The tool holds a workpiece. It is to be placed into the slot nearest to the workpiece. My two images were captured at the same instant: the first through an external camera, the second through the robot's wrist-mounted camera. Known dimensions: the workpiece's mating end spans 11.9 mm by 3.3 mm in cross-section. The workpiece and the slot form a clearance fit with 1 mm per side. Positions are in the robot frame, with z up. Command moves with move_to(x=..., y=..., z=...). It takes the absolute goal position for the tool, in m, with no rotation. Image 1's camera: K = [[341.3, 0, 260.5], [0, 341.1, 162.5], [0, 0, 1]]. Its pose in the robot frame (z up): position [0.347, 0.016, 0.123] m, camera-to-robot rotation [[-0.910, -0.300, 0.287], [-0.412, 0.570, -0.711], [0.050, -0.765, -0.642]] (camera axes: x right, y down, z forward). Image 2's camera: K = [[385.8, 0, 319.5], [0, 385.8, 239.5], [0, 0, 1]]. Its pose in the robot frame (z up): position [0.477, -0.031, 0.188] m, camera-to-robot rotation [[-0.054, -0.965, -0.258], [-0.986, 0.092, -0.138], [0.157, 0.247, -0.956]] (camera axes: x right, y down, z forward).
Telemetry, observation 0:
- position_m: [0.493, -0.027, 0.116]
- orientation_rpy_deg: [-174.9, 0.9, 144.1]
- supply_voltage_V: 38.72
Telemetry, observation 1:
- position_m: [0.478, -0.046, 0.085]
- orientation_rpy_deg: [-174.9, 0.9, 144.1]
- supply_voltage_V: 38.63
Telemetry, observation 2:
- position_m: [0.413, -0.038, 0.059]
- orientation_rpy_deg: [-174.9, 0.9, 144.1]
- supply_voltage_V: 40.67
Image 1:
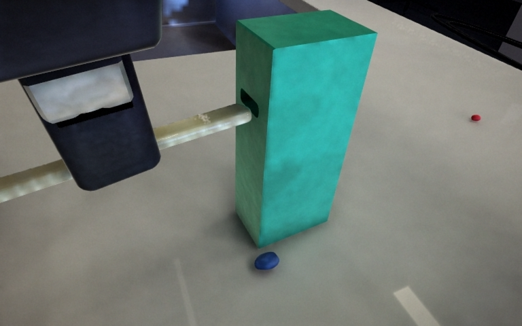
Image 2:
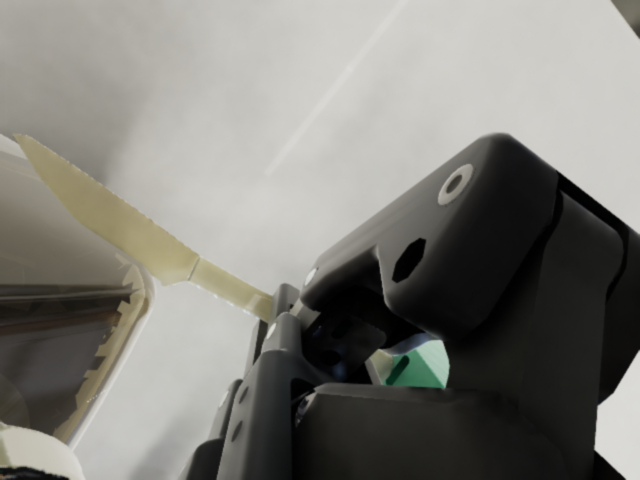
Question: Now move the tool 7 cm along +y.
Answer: move_to(x=0.413, y=0.032, z=0.059)
